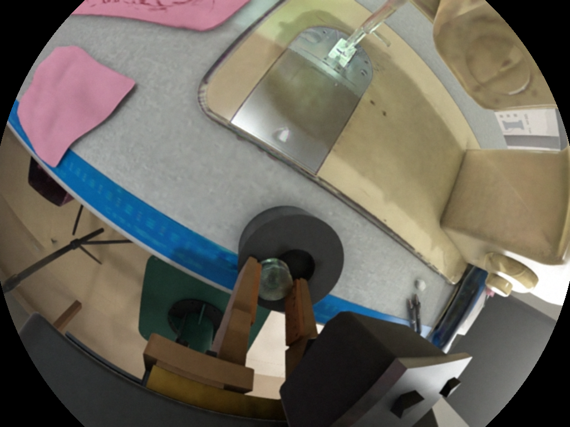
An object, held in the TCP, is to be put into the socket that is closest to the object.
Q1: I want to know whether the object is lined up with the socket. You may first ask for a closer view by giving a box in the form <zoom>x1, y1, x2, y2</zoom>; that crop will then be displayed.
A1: <zoom>210, 170, 380, 340</zoom>
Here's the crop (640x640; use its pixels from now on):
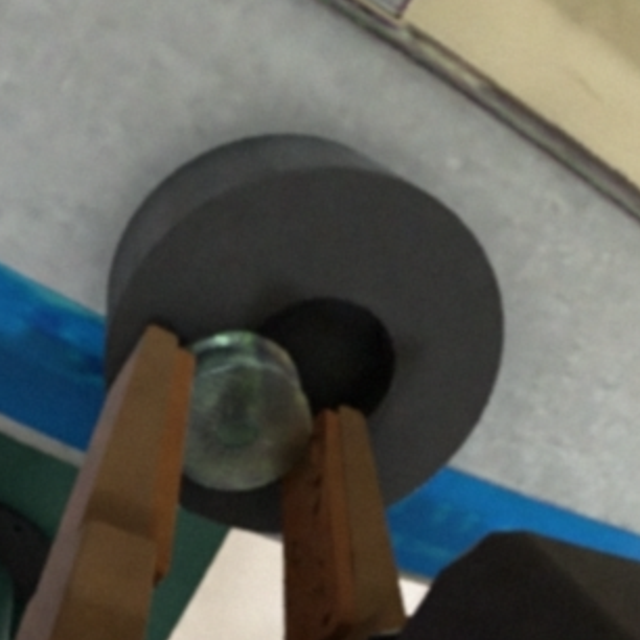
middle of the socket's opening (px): [317, 373]
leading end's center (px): [230, 392]
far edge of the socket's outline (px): [341, 435]
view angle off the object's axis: 30°
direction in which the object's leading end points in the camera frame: [-0.14, -0.21, 0.97]
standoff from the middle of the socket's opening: 1.5 mm
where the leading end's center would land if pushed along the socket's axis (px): [228, 387]
